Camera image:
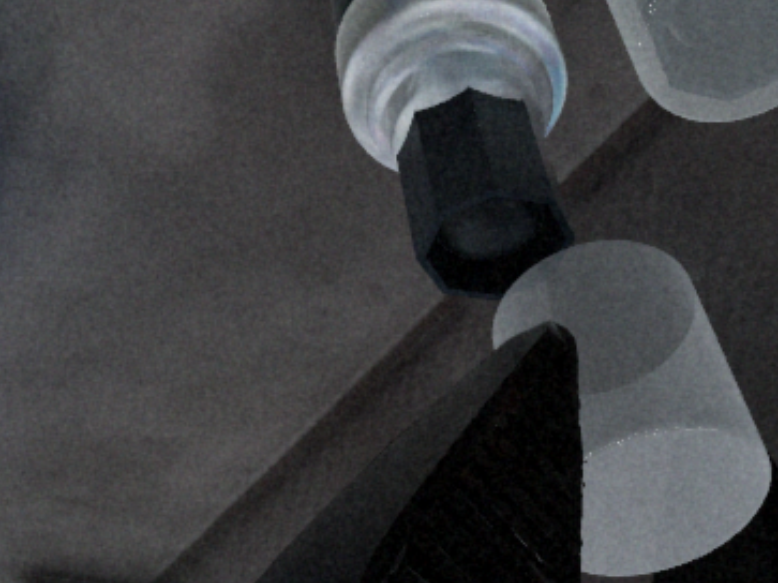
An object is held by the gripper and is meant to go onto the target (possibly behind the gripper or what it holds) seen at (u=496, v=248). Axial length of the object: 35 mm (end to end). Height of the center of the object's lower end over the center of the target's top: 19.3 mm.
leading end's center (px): (595, 323)
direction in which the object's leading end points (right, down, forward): [-0.21, -0.70, 0.68]
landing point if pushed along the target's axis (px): (566, 231)
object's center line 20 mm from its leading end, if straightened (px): (629, 432)
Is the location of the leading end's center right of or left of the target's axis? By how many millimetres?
11.5 mm right
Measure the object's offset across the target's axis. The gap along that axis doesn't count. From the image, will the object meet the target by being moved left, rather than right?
Yes
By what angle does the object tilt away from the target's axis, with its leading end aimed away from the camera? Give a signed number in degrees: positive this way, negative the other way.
8
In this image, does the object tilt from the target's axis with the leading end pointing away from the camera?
yes
